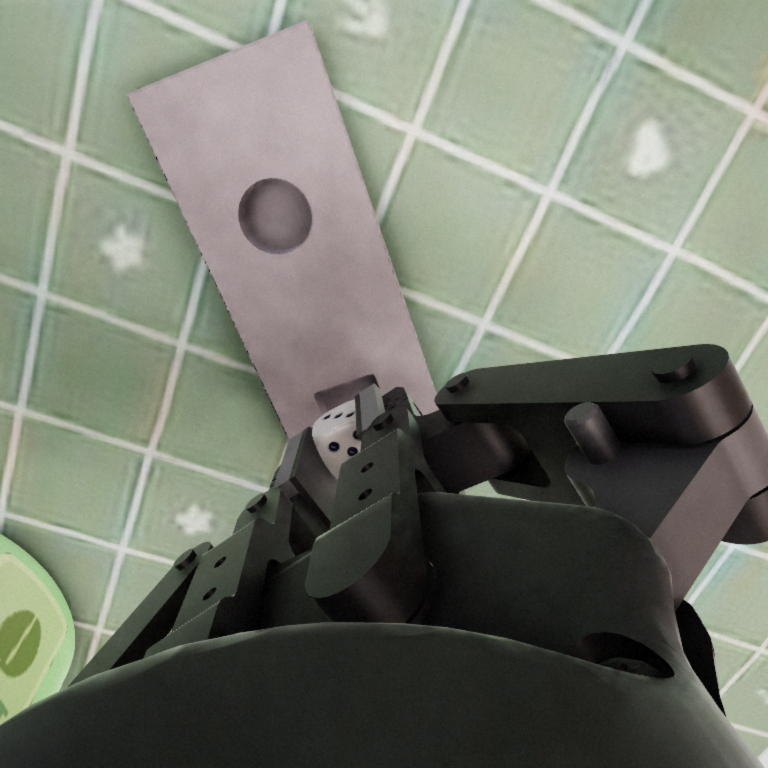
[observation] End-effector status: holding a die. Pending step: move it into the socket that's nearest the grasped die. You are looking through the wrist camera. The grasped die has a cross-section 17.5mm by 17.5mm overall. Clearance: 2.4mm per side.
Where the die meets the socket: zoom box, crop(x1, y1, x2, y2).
crop(240, 330, 400, 490)
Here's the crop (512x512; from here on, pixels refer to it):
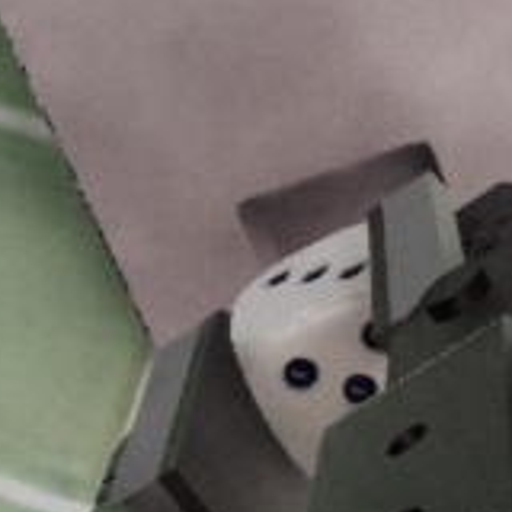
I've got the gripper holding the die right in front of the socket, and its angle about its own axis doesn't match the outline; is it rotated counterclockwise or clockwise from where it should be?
It's rotated 7.0° counterclockwise from where it should be.
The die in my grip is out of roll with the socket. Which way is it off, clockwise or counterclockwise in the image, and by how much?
Counterclockwise, by 7.0°.
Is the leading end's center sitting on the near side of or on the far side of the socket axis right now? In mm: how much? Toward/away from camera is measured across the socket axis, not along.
near side, 4 mm
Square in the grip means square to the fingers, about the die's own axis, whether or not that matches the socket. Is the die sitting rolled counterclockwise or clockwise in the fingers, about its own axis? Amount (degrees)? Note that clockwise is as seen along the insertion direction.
clockwise, 7.1 degrees
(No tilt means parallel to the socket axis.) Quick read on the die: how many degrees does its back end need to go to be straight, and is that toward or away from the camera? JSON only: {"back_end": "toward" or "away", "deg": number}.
{"back_end": "away", "deg": 4.6}
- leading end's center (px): x=354, y=315
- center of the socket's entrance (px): x=366, y=259
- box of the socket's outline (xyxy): [232, 137, 496, 375]
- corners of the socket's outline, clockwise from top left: x=232, y=203, x=428, y=137, x=496, y=314, x=307, y=375
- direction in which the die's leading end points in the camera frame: [-0.08, -0.30, 0.95]
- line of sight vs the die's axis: 22.1 degrees
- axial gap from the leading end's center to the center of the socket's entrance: 22 mm
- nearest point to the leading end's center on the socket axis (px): x=361, y=355
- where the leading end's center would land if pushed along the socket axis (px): x=360, y=223
